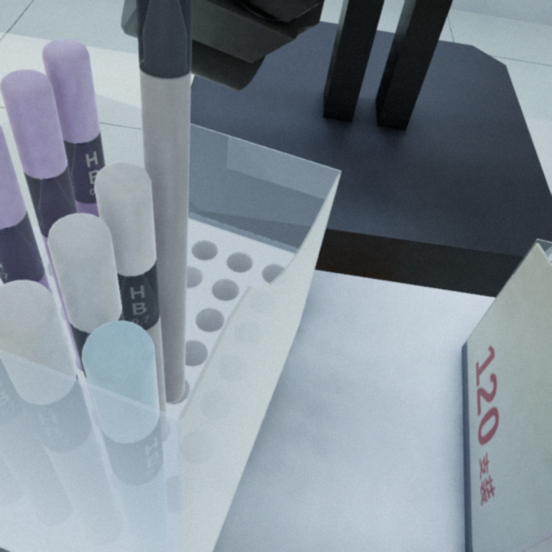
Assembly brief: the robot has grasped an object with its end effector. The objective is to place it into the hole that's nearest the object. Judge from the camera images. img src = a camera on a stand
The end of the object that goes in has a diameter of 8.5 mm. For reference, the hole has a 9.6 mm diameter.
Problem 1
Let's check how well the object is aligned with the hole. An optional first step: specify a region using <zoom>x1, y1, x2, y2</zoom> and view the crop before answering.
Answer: <zoom>130, 310, 250, 430</zoom>
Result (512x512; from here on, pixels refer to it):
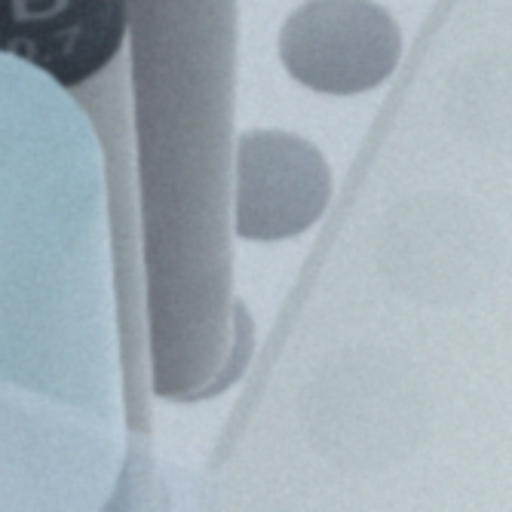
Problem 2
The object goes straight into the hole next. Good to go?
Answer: No. Swing the object's top 6 degrees toward the viewer, pivoting on its leading end. Shift the object 1.2 mm to the right and 2.6 mm away from the viewer. Then slide it straight in.
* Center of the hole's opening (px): (187, 339)
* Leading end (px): (169, 352)
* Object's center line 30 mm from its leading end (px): (165, 69)
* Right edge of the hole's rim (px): (257, 333)
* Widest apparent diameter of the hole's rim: 141 px
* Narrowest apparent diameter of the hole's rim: 123 px
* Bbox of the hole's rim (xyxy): [117, 277, 256, 403]
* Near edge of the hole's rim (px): (189, 402)
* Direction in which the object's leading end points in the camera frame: [-0.12, 0.71, 0.70]
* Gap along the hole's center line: 3.3 mm
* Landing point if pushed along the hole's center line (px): (171, 374)
